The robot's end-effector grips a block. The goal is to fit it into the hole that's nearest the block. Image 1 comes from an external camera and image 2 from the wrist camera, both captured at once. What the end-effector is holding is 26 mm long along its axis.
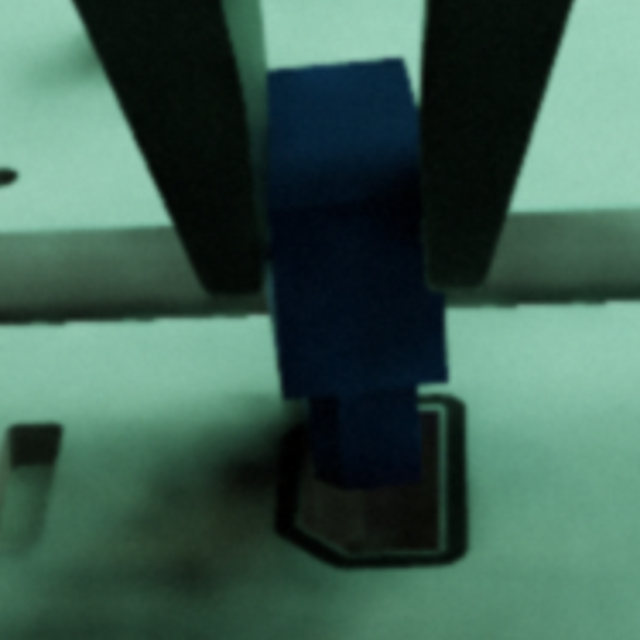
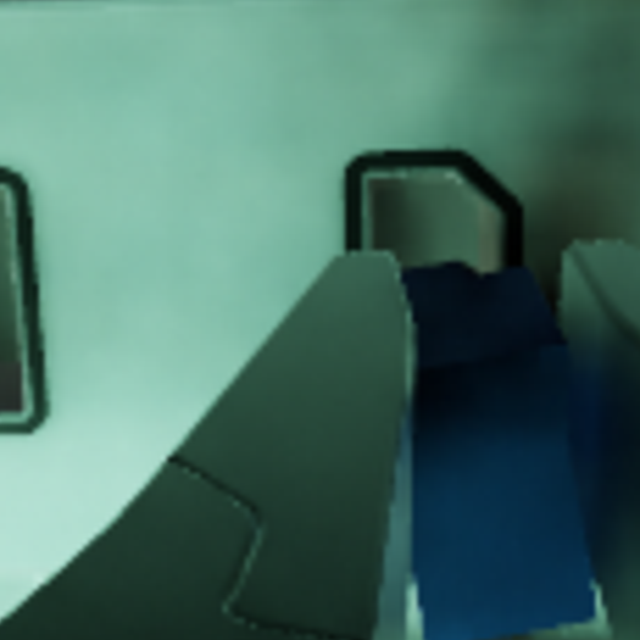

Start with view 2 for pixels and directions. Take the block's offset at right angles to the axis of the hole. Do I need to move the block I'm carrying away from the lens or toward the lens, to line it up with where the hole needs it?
I need to move it toward the lens.

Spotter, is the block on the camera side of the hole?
No

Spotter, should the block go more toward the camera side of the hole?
Yes

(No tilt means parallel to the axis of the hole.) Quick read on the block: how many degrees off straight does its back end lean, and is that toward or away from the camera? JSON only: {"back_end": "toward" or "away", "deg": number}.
{"back_end": "toward", "deg": 1.6}

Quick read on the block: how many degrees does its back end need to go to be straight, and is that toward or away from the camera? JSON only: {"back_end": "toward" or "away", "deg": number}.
{"back_end": "away", "deg": 1.6}
